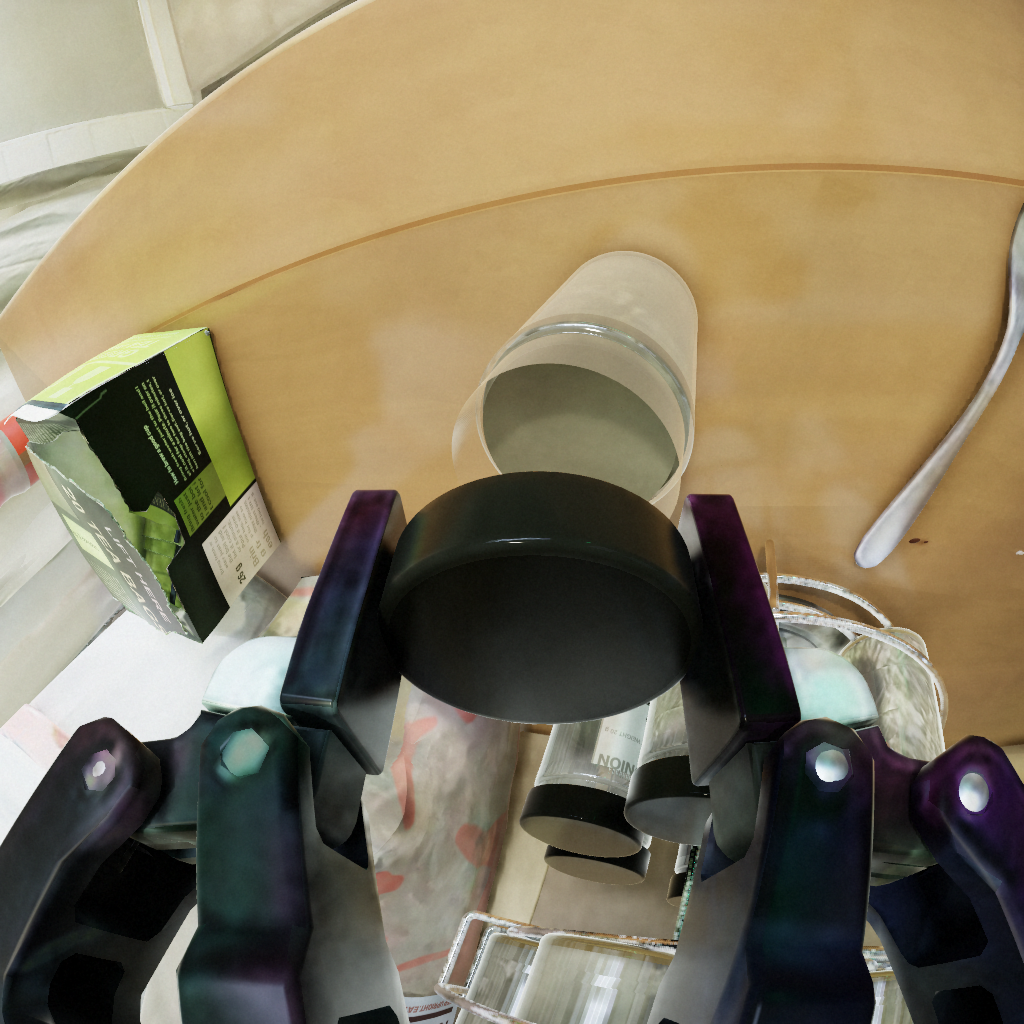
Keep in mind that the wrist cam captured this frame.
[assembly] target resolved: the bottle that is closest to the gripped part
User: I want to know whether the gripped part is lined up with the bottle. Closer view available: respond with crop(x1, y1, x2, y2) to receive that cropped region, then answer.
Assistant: crop(230, 280, 750, 800)
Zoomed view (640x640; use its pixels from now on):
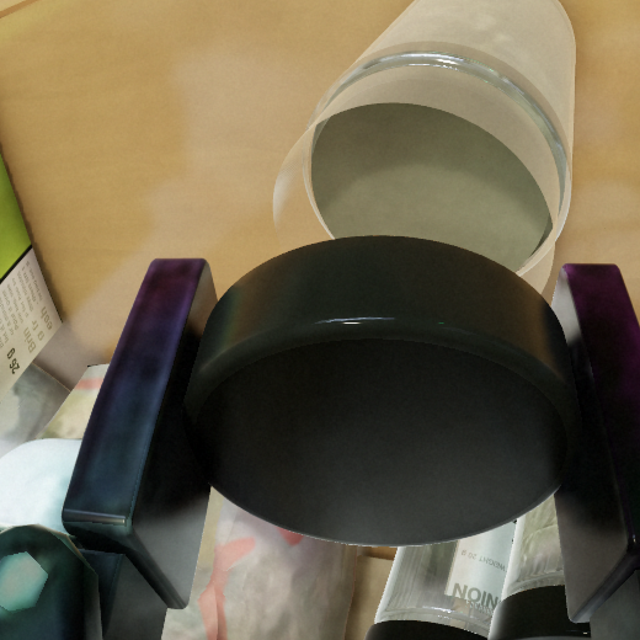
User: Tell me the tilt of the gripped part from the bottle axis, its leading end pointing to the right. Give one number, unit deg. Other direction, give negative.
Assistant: -14
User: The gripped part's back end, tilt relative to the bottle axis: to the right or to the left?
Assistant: right
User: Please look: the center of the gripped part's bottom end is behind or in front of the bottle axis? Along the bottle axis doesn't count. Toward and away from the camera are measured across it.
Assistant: behind
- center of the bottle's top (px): (426,195)
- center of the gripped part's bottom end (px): (383,380)
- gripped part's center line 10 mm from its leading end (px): (380,447)
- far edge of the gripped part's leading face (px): (342,471)
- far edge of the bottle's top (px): (393,282)
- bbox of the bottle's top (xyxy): [311, 80, 548, 291]
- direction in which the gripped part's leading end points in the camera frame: [0.07, -0.67, 0.74]
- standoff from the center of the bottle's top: 30 mm
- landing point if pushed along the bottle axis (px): (435,243)
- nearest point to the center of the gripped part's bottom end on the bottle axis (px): (369,326)
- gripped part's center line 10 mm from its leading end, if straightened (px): (359,442)
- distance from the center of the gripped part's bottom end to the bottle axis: 9 mm
